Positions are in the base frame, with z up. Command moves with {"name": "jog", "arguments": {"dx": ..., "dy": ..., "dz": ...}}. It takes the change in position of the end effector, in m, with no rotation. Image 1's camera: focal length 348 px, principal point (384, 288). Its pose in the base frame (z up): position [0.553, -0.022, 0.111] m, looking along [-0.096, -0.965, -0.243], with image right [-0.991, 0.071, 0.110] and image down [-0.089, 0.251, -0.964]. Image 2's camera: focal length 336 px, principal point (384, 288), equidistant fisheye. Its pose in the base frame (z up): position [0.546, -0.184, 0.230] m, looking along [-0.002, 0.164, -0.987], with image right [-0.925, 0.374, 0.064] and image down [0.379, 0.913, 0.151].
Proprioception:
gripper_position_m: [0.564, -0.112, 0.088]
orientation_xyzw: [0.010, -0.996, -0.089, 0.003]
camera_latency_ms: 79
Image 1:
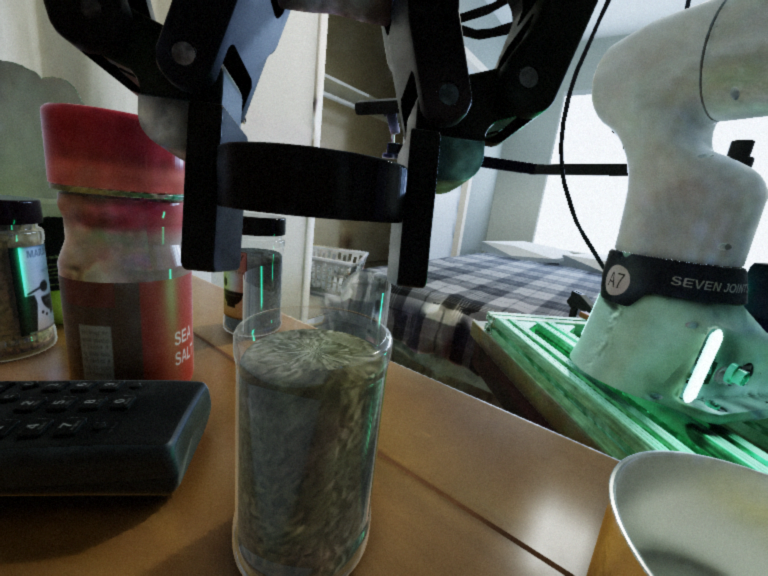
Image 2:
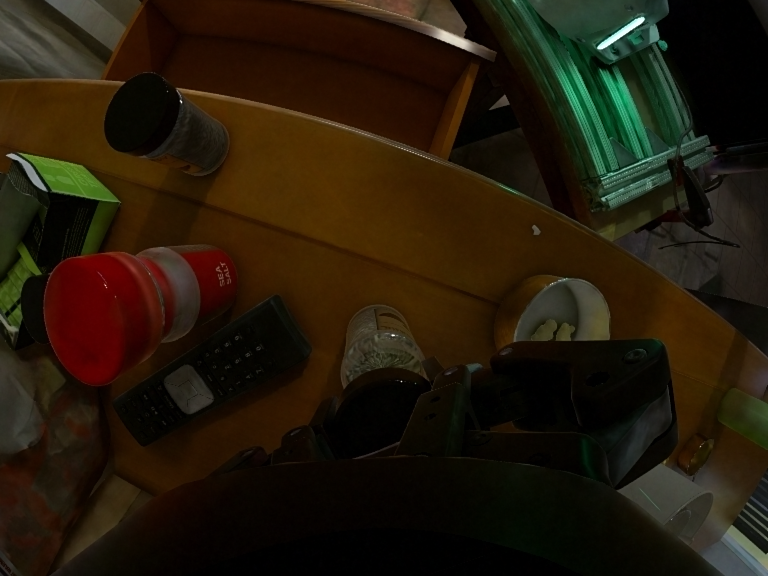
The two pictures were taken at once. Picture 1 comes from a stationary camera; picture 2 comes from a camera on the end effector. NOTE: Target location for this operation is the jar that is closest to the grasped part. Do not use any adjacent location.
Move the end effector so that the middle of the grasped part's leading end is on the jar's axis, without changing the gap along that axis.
{"name": "jog", "arguments": {"dx": -0.002, "dy": -0.004, "dz": 0.000}}
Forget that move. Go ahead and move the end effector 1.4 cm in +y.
{"name": "jog", "arguments": {"dx": 0.000, "dy": 0.014, "dz": 0.000}}
